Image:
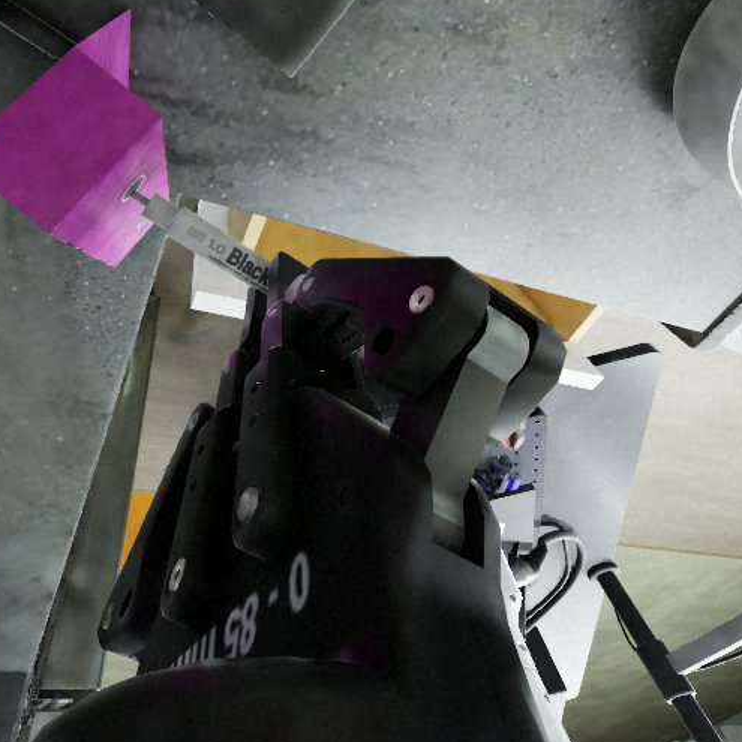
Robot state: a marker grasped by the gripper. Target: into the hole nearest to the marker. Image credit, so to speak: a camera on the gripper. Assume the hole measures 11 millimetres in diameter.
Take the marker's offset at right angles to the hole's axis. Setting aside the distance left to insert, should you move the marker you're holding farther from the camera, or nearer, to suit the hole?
Farther
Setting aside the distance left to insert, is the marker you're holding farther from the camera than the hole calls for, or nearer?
Nearer
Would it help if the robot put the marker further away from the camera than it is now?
Yes
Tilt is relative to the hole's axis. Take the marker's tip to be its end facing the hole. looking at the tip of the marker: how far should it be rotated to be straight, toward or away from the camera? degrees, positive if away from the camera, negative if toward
+9°
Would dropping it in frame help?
No
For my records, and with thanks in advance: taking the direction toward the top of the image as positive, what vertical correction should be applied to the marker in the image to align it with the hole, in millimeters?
+1.8 mm
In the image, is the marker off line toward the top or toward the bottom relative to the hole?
Toward the bottom
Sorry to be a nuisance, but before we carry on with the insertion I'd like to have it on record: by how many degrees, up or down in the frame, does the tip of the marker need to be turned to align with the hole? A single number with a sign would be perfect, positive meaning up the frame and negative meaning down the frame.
+7°
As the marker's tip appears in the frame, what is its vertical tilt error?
Tip tilted down
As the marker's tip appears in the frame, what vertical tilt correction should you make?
Tip tilted up
